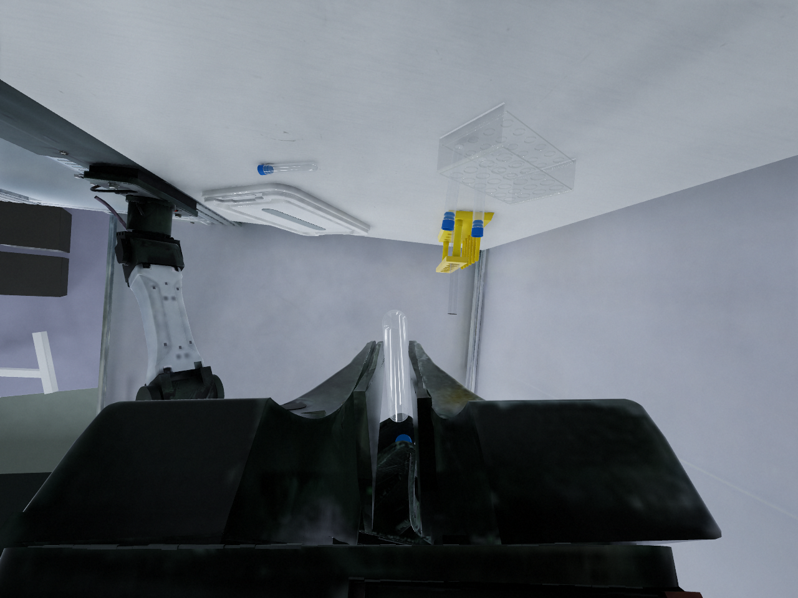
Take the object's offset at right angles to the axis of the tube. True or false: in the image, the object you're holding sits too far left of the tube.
False
